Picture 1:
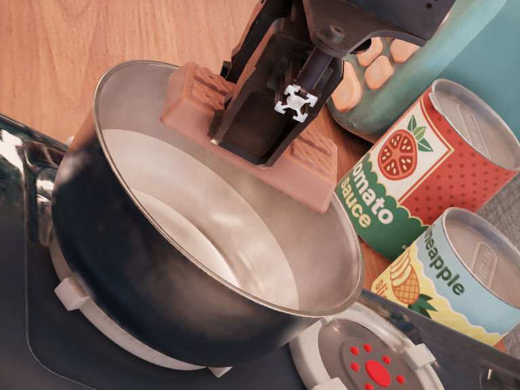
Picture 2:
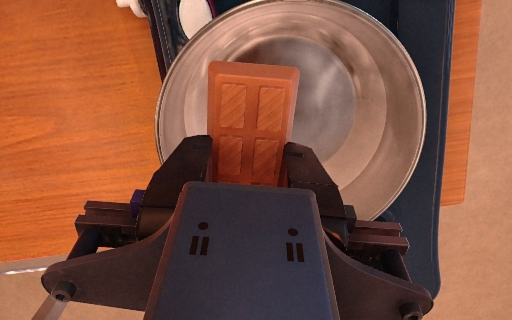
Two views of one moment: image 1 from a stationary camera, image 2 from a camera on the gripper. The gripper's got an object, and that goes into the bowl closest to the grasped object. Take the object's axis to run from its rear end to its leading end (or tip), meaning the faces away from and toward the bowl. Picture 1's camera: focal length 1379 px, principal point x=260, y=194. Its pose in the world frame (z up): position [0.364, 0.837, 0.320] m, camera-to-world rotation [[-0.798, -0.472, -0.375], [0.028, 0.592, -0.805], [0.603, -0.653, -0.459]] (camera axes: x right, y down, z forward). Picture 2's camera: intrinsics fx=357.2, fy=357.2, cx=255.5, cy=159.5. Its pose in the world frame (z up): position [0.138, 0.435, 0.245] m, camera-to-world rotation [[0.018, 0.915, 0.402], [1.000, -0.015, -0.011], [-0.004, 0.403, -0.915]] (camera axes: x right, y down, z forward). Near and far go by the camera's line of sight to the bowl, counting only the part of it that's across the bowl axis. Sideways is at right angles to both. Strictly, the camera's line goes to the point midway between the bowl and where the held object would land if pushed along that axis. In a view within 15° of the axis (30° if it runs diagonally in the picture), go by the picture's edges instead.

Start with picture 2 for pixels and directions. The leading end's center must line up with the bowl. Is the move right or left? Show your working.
Leading end at x=248, y=143, bowl at x=289, y=140
Gap along the axis ≈ 5.5 mm
Pushed straight in, it lands at x=248, y=139
Its miss has a component of 40.7 px left
Scale that way ≈ 2.28 px/mm
Offset = 40.7 / 2.28 = 17.9 mm
Answer: Right
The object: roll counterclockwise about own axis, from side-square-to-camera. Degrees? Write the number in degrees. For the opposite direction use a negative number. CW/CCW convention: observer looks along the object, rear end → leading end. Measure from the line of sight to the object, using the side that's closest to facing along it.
-1
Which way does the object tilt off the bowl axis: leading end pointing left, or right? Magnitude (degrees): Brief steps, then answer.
Leading end at x=248, y=143
10 mm back along its center line: x=247, y=154
If it were straight, that would be at x=247, y=152
The difference has a component of 0.2 px left
At about 2.5 px/mm, that's 0.2 / 2.5 = 0.1 mm
Its rear end leans asin(0.1 / 10) = 1° that way, so its leading end points right
Answer: 1° right
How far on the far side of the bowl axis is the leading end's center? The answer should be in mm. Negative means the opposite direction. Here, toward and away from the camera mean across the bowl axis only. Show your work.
Picture 2: leading end at x=248, y=143, bowl at x=289, y=140
Picture 1: leading end at x=246, y=144, bowl at x=235, y=182
Let g be the gap along the axis, d the offset away from picture 2's camera, and s the offset to the right in picture 2
s ≈ -17.8 mm
In picture 2 it looks -2.7 mm out along the axis: 0.36 g + 0.92 d + 0.15 s = -2.7
In picture 1 it looks 12.7 mm out along the axis: 0.89 g - 0.22 d - 0.41 s = 12.7
Solving: g = 5.5 mm, d = -2.2 mm
Answer: -2.2
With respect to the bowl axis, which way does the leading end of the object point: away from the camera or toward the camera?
Toward
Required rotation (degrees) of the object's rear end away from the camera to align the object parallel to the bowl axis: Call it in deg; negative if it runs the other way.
-5
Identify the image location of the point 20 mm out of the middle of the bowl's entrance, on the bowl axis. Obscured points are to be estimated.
x=293, y=158
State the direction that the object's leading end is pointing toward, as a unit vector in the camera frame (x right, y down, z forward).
[0.01, -0.48, 0.88]
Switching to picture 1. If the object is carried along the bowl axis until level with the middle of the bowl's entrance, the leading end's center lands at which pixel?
x=236, y=154
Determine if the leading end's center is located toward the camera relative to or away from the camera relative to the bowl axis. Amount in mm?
16.9 mm away
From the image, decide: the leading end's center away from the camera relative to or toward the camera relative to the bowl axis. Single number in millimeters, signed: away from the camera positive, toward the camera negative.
16.9
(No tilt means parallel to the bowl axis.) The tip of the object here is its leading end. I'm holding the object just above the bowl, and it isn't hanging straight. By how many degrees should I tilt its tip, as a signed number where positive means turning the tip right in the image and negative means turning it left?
-5°
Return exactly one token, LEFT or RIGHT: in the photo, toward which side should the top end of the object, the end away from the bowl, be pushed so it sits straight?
RIGHT
